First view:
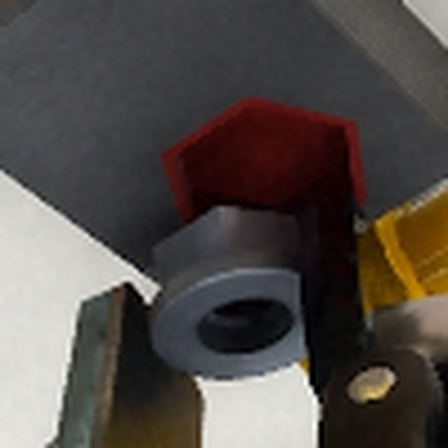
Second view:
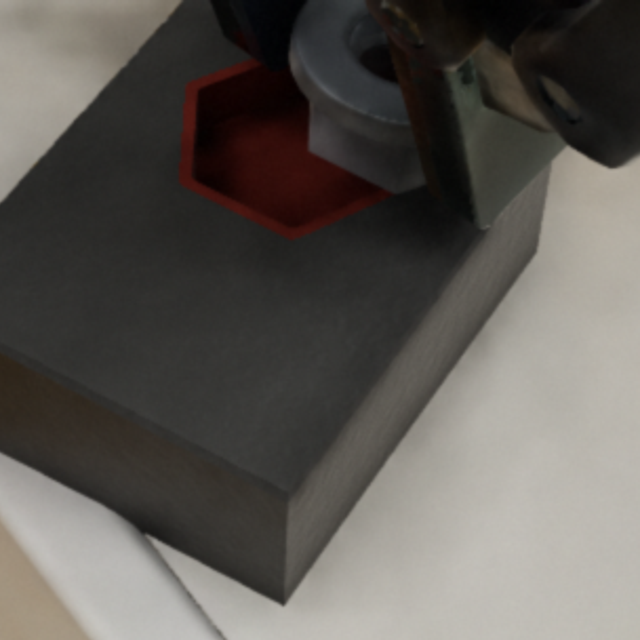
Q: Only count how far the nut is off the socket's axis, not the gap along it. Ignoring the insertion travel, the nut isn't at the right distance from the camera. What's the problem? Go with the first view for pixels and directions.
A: It's too far from the camera.

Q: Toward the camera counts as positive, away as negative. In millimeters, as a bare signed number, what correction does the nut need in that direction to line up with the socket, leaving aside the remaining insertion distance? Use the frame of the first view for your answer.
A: 8.9

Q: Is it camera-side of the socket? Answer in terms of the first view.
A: No.

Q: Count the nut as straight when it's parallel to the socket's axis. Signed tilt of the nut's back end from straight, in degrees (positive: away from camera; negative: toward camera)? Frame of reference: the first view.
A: +5°

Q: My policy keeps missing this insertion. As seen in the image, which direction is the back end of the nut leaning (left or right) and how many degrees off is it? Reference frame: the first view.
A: Right, 4 degrees

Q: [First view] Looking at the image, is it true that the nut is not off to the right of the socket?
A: Yes
